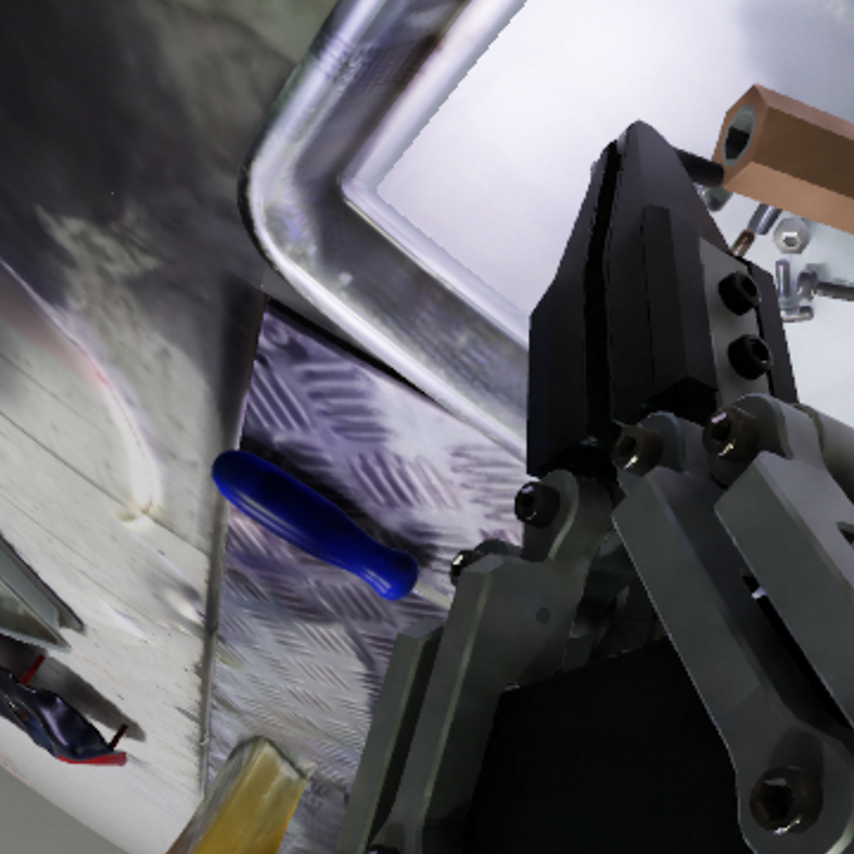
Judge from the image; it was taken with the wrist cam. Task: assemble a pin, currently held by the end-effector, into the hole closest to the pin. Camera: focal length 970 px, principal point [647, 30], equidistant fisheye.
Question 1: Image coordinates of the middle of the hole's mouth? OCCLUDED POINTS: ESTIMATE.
[738, 135]
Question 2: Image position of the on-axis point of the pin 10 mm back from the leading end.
[670, 160]
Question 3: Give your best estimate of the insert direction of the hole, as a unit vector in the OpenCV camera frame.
[0.88, 0.37, 0.29]
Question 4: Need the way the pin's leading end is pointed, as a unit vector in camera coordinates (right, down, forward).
[0.79, 0.36, 0.49]
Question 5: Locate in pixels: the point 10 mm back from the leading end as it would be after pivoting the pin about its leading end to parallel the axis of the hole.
[665, 158]
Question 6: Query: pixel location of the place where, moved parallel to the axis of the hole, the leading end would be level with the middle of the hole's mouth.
[732, 183]
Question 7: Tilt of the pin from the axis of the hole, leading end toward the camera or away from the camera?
Away
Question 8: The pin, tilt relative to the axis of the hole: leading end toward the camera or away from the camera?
Away
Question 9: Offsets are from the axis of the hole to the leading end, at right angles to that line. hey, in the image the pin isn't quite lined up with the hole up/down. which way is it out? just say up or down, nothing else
down
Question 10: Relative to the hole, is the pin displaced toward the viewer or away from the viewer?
Toward the viewer
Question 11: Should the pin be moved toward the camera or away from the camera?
away from the camera
